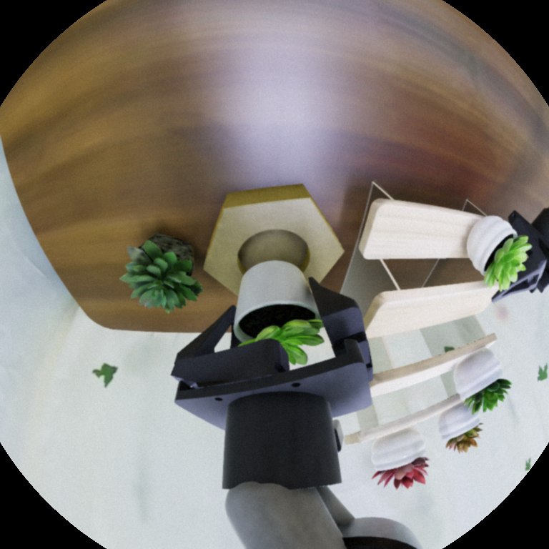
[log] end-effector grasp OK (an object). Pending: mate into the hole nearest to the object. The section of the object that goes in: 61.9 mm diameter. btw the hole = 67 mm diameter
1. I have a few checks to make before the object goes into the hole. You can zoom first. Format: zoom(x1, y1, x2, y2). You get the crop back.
zoom(200, 240, 360, 400)
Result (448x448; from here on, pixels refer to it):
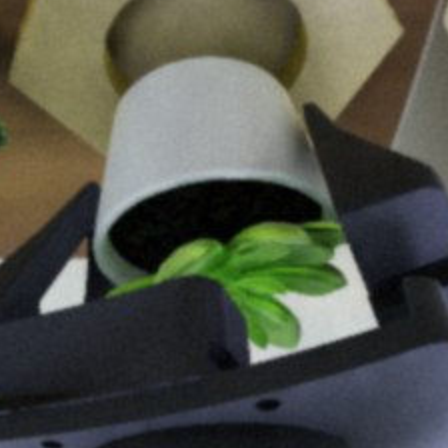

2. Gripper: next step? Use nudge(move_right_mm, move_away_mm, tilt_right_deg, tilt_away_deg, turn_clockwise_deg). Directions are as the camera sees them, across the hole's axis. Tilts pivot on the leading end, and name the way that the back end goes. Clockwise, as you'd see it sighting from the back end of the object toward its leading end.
nudge(3.7, -19.1, 0, 0, 0)

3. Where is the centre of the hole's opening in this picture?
(206,56)

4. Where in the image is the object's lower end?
(203,121)

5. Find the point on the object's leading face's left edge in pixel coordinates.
(116,132)

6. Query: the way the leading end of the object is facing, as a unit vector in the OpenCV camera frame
[-0.09, -0.69, 0.72]

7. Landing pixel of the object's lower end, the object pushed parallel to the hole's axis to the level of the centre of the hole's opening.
(200,99)
